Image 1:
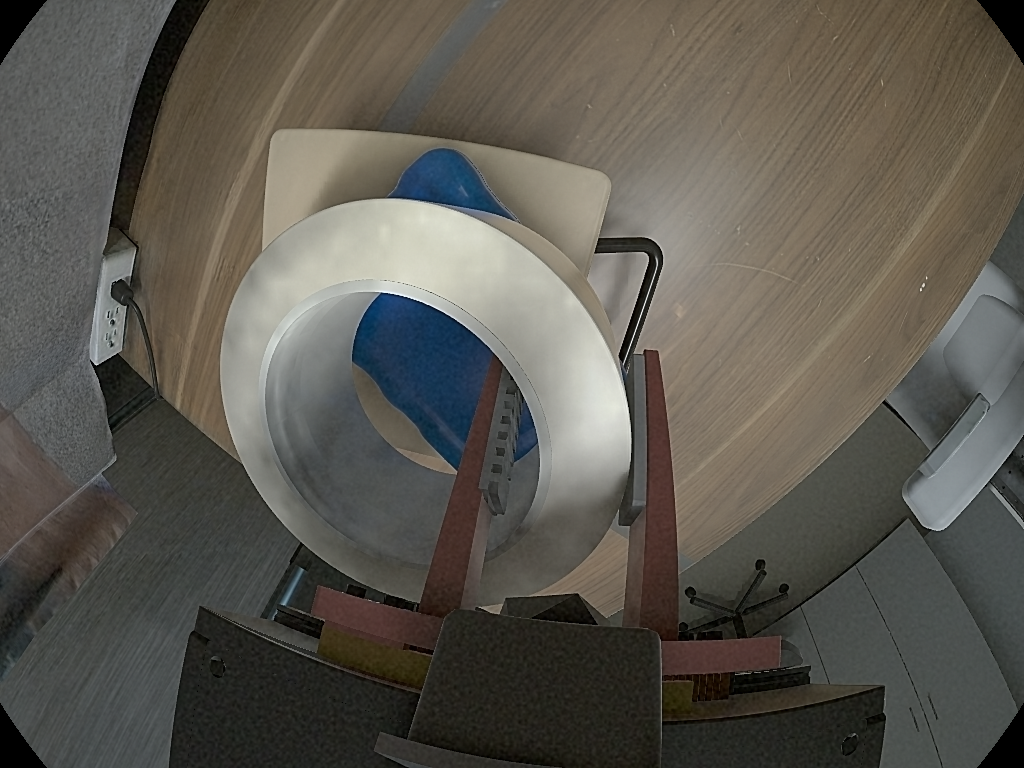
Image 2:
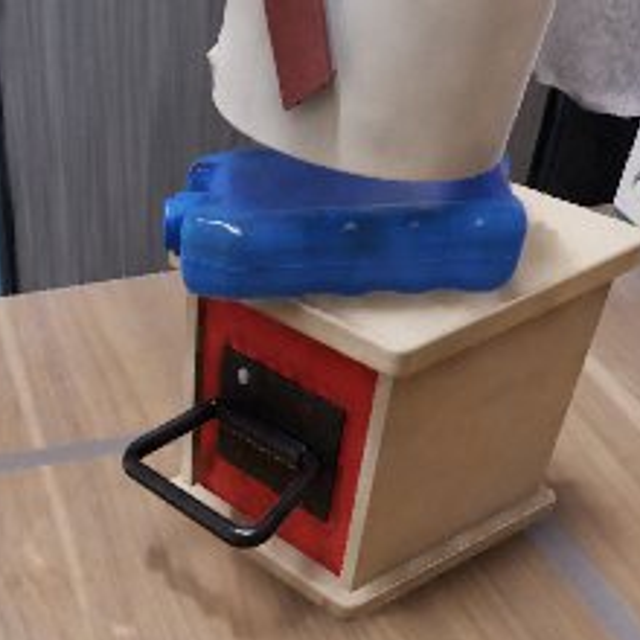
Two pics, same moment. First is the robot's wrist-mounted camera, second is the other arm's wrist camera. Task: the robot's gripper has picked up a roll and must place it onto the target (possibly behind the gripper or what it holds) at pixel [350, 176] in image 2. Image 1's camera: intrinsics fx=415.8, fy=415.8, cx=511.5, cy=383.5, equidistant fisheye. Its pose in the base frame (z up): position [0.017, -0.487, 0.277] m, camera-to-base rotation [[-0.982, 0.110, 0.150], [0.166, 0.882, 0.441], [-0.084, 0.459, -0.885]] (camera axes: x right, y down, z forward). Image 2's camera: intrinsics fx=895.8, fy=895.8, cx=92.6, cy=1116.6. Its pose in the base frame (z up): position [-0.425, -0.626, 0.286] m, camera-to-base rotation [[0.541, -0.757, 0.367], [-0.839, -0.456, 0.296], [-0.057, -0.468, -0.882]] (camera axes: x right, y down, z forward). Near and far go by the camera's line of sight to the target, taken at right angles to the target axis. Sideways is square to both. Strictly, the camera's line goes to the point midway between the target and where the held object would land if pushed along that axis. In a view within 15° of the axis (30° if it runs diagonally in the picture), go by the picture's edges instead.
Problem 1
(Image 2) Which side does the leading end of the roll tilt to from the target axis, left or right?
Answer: Left
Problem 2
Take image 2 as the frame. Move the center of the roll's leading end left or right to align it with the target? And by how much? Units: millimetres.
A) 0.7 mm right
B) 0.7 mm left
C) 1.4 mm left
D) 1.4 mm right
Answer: D
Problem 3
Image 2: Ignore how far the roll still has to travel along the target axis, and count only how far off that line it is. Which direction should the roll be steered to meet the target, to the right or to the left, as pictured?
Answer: It should be steered to the right.
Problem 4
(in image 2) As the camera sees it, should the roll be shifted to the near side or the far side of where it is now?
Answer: the near side
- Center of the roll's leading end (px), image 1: (448, 383)
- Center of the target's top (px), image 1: (466, 356)
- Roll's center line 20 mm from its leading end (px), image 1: (427, 406)
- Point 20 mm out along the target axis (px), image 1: (455, 381)
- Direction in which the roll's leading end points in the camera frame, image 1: [0.18, -0.35, 0.92]
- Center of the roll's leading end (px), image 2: (354, 120)
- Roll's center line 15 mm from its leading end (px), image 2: (368, 63)
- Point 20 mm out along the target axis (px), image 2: (360, 104)
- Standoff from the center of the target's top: 14.3 mm
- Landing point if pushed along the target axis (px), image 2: (347, 170)
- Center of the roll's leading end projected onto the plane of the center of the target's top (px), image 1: (456, 366)
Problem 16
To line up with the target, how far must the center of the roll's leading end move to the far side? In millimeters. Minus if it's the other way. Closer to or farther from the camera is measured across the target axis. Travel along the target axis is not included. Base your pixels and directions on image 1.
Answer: -5.4
